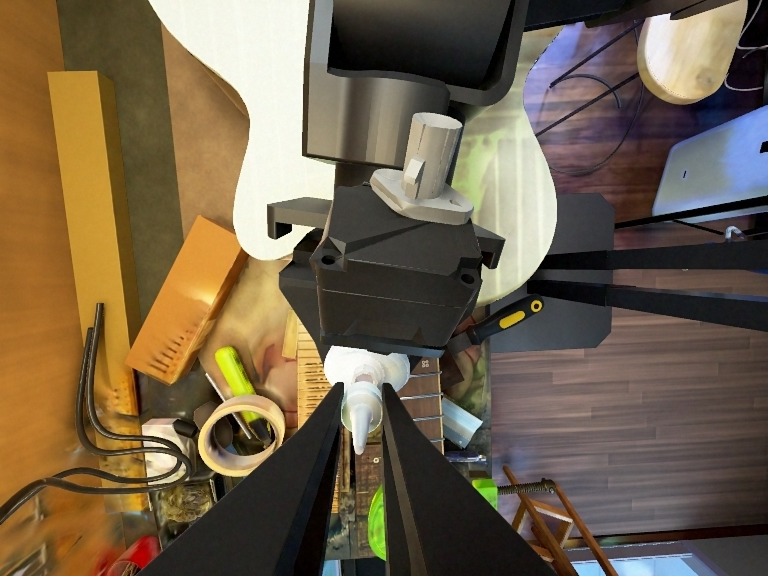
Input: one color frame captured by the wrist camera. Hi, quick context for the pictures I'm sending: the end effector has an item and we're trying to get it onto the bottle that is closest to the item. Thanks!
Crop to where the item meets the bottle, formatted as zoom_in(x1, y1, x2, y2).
zoom_in(250, 320, 440, 510)
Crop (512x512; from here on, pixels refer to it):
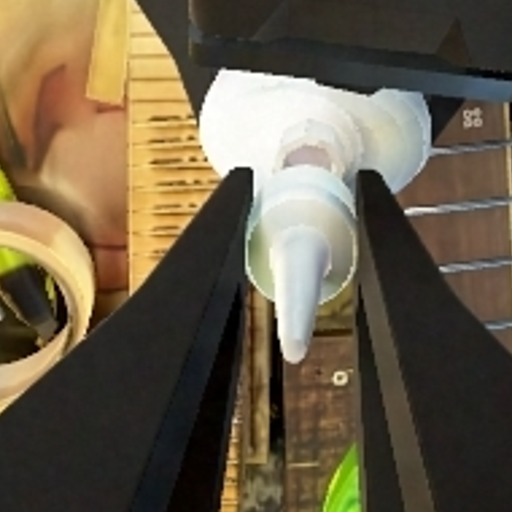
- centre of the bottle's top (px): (308, 170)

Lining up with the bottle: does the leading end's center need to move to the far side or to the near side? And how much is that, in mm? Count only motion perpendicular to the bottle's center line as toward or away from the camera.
2.2 mm to the near side
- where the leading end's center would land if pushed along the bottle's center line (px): (307, 182)
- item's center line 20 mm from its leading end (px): (299, 281)
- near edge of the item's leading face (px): (308, 165)
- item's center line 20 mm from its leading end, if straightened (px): (295, 302)

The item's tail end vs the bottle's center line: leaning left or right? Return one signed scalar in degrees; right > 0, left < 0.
0.6
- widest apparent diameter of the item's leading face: 111 px
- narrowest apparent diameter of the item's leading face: 107 px

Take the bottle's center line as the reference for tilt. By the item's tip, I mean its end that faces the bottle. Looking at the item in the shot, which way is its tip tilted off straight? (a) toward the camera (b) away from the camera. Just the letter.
b
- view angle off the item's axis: 20.2°
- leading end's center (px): (303, 220)
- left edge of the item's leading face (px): (249, 216)
